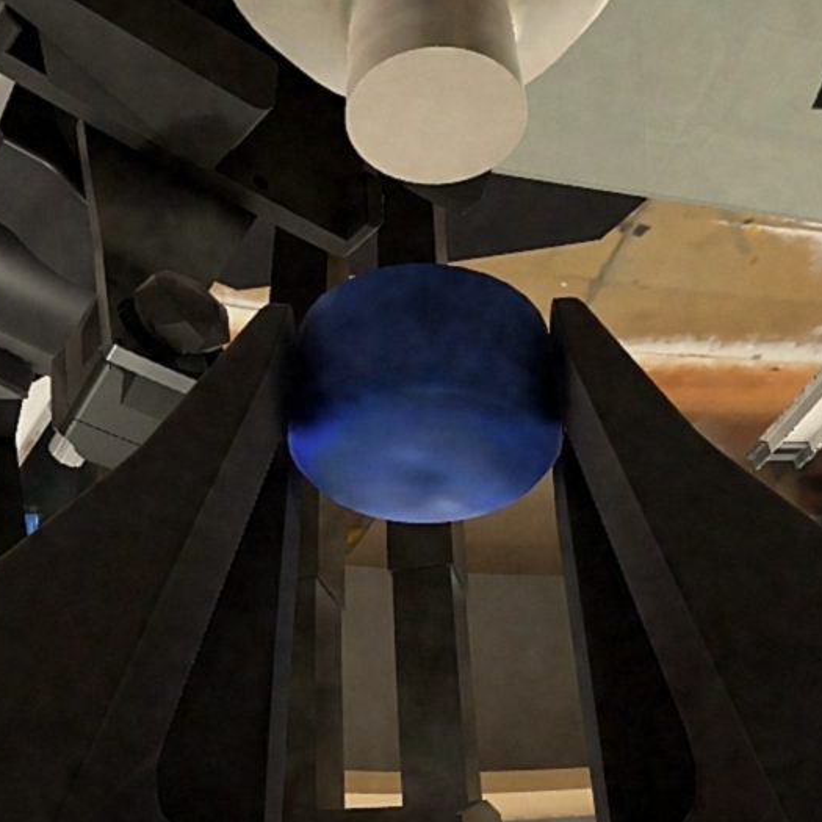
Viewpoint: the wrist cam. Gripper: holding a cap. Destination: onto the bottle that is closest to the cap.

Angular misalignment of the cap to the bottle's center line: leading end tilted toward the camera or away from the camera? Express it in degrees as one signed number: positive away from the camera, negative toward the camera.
4.8
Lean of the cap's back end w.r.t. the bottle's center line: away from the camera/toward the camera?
Toward
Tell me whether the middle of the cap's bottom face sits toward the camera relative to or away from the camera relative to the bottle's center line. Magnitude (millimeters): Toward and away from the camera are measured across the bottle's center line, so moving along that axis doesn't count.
Away, 5 mm
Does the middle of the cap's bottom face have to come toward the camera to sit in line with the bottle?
Yes
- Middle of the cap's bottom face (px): x=423, y=351
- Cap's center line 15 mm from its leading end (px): x=425, y=462
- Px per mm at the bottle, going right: 7.6
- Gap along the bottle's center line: 33 mm
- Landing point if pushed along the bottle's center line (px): x=414, y=148
